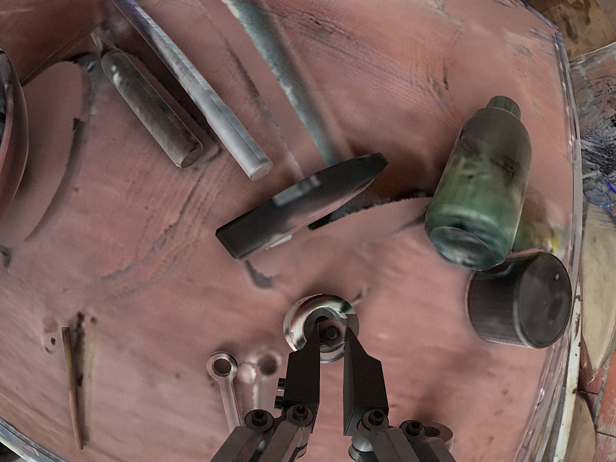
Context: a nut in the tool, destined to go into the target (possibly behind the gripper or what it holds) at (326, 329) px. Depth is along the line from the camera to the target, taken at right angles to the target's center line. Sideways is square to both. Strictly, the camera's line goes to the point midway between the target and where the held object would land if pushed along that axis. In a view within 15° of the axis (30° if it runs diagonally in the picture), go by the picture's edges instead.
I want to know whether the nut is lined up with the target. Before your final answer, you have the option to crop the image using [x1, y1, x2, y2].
[290, 280, 390, 380]
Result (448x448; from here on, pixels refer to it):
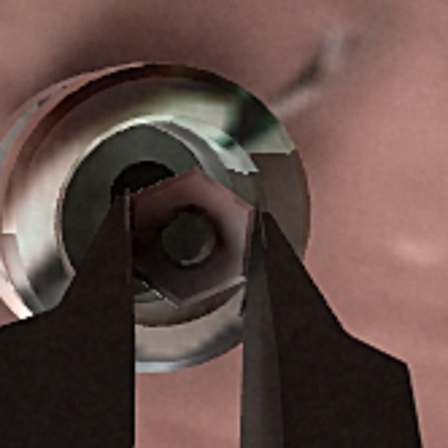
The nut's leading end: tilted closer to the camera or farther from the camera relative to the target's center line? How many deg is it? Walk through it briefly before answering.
Leading end at (180, 236)
10 mm back along its center line: (189, 237)
If it were straight, that would be at (202, 248)
The difference has a component of 16.2 px closer to the camera
At about 8.76 px/mm, that's 16.2 / 8.76 = 1.8 mm
Its back end leans asin(1.8 / 10) = 10° that way, so its leading end points farther from the camera
Answer: 10 degrees farther
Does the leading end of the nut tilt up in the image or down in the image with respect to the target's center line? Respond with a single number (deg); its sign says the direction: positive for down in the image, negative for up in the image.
2
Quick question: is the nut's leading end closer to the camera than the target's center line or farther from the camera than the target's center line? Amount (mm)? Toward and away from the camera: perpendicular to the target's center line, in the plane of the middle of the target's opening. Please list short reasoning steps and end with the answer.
Leading end at (180, 236), target at (163, 221)
Gap along the axis ≈ 4.4 mm
Pushed straight in, it lands at (171, 232)
Its miss has a component of 12.3 px farther from the camera
Scale that way ≈ 8.1 px/mm
Offset = 12.3 / 8.1 = 1.5 mm
Answer: 1.5 mm farther
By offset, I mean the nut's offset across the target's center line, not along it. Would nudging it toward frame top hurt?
No
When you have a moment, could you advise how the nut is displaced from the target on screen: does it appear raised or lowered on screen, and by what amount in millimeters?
Lowered, 0.7 mm
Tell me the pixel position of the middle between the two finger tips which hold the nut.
(185, 202)
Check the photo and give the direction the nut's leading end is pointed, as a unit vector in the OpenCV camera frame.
[-0.03, 0.30, 0.95]
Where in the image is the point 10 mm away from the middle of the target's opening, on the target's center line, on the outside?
(183, 232)
